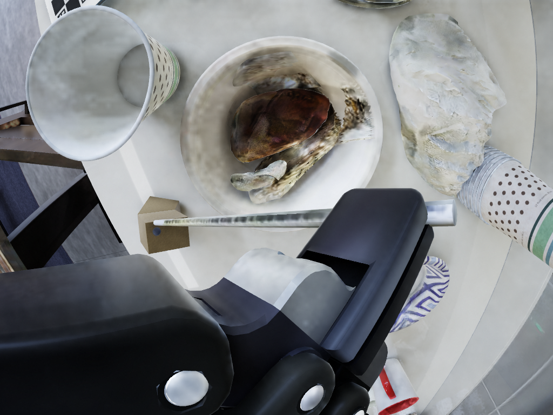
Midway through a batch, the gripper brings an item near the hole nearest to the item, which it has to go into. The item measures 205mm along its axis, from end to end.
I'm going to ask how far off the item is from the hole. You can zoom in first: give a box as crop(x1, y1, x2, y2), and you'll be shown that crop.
crop(110, 180, 210, 280)
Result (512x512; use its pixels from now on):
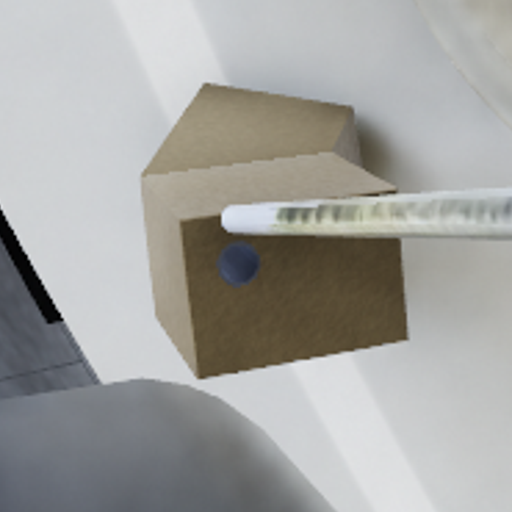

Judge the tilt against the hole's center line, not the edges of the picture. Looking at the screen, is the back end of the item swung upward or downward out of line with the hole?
upward

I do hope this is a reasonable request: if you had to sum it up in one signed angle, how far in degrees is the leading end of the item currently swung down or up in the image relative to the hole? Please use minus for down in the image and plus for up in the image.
-12°

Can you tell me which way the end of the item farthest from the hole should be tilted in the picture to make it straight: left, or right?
Left

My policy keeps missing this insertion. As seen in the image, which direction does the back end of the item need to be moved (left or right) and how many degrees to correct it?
Left, 4 degrees

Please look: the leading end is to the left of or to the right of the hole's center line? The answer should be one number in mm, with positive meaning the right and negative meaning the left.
-1

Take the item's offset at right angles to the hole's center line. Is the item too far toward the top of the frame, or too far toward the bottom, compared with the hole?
Too far toward the top

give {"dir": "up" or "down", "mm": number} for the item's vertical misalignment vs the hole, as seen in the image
{"dir": "up", "mm": 8}

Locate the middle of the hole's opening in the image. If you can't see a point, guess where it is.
(238, 264)

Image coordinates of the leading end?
(234, 219)

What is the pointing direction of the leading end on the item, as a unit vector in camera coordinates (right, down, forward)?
[-0.66, 0.05, 0.75]

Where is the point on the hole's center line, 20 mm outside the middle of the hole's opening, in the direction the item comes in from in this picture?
(270, 295)

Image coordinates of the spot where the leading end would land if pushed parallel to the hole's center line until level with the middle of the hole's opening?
(230, 215)

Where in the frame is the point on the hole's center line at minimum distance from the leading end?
(243, 268)

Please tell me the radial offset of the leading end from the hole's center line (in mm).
8 mm
